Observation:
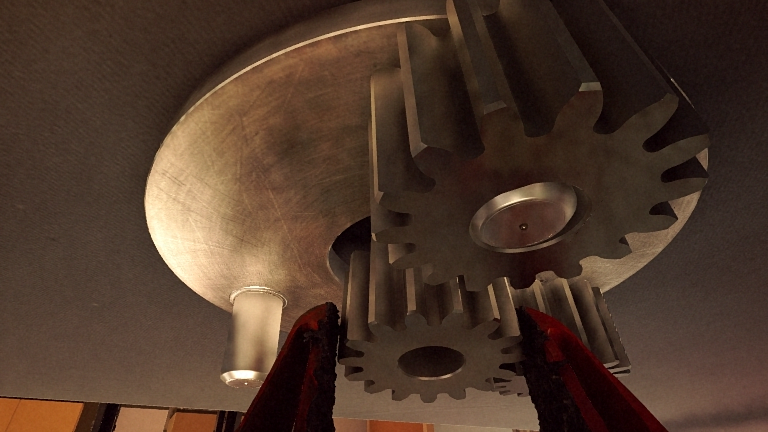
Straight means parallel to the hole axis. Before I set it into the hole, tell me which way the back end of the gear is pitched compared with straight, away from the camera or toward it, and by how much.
Toward the camera by 11.0°
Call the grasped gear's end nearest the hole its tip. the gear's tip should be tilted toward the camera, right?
yes
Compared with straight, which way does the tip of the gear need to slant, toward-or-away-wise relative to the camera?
Toward the camera
